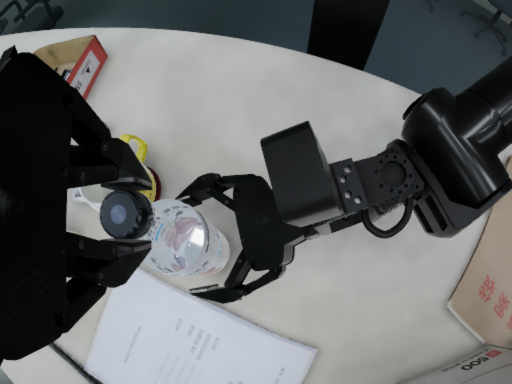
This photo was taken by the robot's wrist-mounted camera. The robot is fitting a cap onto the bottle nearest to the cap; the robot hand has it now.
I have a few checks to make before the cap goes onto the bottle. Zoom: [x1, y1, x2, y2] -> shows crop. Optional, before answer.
[90, 170, 190, 270]
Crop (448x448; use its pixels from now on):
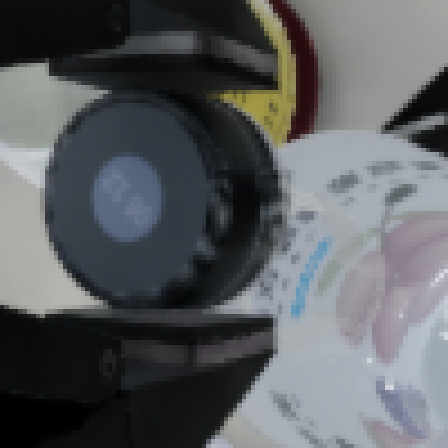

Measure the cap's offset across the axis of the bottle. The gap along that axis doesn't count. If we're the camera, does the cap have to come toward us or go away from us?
toward us

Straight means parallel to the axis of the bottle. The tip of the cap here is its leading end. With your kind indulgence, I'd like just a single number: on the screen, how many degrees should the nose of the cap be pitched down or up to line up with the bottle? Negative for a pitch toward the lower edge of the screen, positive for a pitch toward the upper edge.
-10°

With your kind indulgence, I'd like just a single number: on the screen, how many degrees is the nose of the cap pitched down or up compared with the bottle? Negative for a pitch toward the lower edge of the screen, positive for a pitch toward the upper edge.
+10°

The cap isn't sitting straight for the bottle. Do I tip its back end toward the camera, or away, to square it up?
Away

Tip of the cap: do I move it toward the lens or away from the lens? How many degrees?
Toward the lens, 5°

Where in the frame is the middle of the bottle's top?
(264, 258)

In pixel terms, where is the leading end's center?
(195, 201)

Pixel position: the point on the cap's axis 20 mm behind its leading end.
(128, 197)

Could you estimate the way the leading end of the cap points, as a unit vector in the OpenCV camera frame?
[0.02, 0.11, 0.99]

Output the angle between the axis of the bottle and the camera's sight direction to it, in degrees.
27 degrees

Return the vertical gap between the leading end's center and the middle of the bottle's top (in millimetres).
15.8 mm

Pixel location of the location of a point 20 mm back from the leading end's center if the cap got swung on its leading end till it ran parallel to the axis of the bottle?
(128, 168)

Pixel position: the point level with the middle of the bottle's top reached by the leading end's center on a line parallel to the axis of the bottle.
(240, 223)
